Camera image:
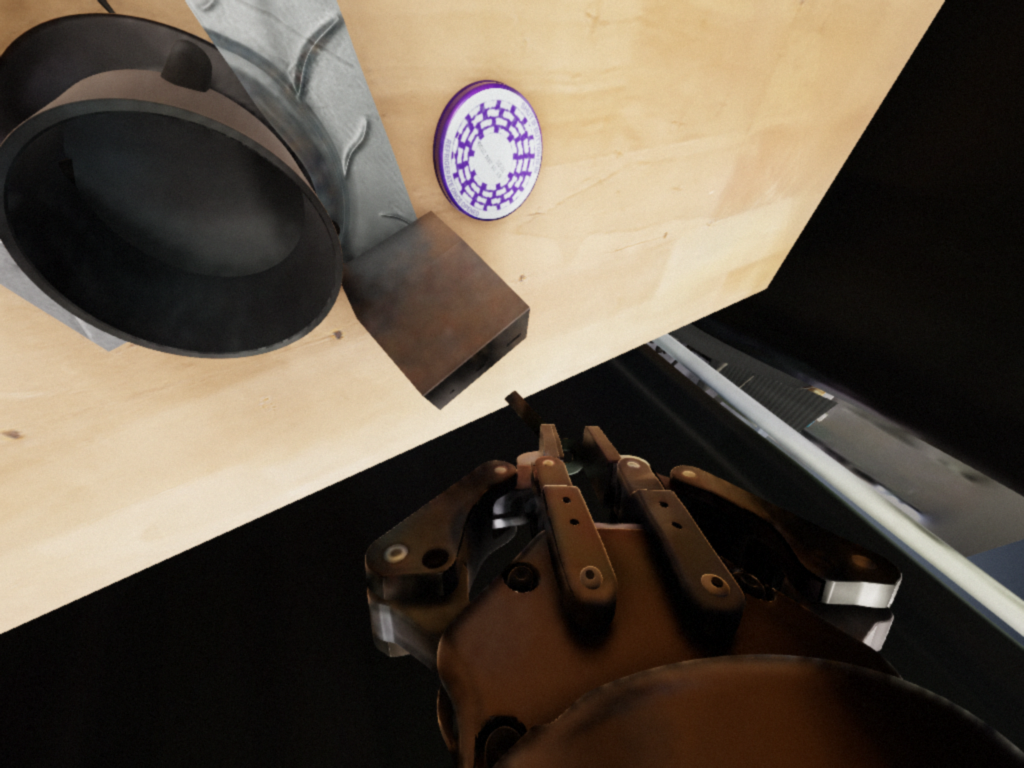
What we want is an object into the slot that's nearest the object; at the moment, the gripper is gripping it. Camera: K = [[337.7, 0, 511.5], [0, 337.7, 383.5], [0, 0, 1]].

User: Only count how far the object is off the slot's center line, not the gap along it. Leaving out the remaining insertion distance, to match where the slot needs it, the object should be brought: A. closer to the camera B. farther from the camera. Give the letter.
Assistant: A
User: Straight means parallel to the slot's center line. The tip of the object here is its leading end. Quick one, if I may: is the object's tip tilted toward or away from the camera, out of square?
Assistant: Away
